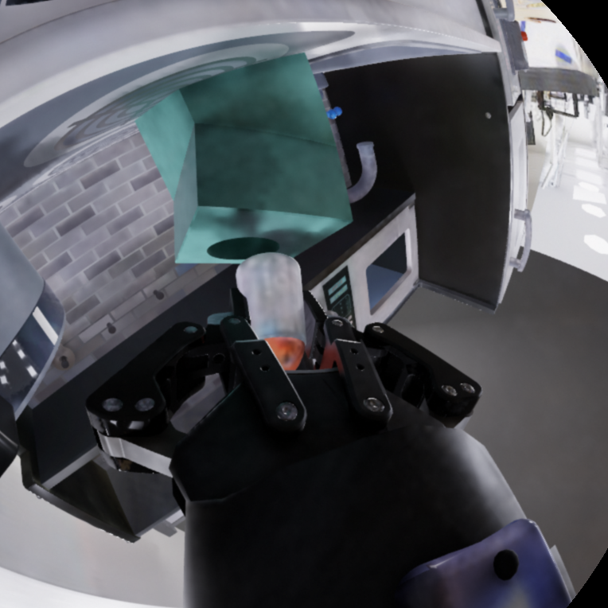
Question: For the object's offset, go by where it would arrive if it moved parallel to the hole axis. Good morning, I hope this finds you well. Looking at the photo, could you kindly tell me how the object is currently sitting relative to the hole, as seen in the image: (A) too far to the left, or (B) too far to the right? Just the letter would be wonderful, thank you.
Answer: B
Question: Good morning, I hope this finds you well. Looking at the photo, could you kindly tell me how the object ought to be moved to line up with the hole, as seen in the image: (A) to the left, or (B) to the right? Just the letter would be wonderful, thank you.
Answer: A
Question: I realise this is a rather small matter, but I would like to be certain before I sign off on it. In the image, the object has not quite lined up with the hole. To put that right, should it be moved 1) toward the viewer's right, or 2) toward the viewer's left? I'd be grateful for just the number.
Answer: 2
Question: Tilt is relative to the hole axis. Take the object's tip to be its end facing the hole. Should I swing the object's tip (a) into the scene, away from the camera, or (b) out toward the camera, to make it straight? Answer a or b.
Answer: b
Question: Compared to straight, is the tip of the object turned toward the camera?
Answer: No
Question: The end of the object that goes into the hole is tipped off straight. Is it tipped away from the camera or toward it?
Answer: away
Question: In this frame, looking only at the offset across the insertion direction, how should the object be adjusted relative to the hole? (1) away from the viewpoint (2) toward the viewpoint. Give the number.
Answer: 2
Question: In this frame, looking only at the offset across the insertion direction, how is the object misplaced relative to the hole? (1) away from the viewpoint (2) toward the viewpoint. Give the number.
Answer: 1
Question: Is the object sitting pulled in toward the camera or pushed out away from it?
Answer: Pushed out away from the camera, 10.7 mm.
